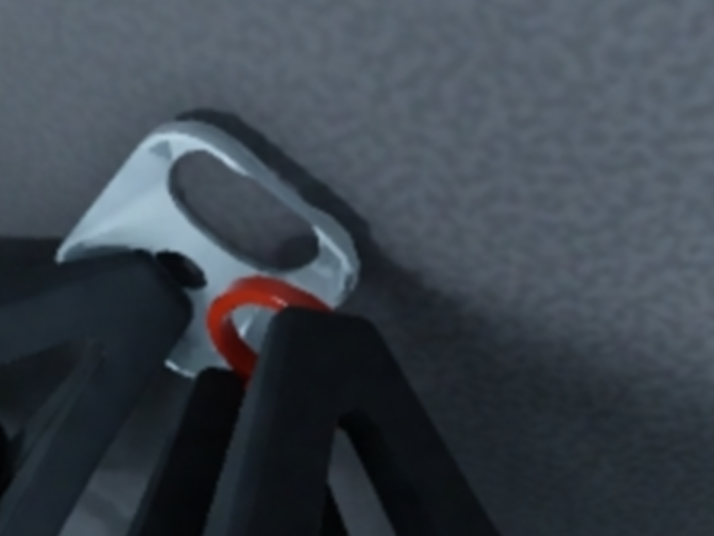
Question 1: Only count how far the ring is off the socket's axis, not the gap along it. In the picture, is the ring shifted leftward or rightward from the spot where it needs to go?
It's shifted rightward.

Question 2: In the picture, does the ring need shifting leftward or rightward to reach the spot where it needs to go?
It needs shifting leftward.

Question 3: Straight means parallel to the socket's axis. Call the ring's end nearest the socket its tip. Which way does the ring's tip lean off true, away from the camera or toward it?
Away

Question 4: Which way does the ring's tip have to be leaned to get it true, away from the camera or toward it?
Toward

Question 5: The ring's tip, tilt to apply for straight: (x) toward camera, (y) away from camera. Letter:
x

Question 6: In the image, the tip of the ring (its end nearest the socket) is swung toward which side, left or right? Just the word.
right

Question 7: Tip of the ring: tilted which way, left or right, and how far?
3° to the right

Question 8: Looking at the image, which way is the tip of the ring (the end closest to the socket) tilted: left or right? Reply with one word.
right
